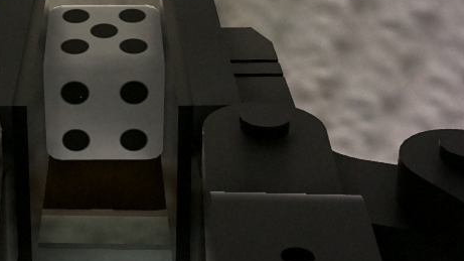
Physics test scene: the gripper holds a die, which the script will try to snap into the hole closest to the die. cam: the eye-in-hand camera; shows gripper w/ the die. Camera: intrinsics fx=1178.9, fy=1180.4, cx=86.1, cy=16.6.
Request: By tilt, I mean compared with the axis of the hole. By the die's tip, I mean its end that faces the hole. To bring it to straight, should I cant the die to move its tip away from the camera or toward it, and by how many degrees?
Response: Tip toward the camera, 14.7°
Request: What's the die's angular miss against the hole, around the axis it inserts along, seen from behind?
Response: 2.0 degrees counterclockwise
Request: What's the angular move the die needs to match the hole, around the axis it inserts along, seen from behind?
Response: 2.0 degrees clockwise
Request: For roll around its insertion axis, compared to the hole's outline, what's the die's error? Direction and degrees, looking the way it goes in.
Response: Counterclockwise 2.0°
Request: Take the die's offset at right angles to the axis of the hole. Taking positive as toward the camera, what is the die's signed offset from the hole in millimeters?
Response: +4 mm
